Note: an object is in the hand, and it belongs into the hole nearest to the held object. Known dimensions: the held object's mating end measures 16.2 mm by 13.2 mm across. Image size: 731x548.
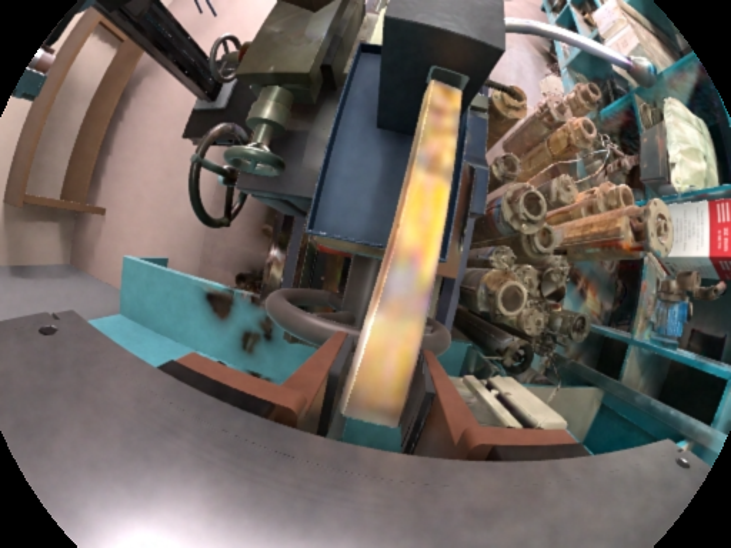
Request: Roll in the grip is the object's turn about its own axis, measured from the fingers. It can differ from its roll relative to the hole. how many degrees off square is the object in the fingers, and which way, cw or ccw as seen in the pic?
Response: 9° cw

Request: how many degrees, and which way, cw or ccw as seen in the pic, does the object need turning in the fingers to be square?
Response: 9° ccw

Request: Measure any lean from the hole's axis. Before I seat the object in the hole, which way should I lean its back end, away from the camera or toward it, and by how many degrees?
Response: Away from the camera, by 8 degrees.

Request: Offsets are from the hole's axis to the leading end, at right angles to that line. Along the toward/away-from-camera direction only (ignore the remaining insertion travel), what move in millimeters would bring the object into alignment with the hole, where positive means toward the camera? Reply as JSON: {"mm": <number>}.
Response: {"mm": -4}
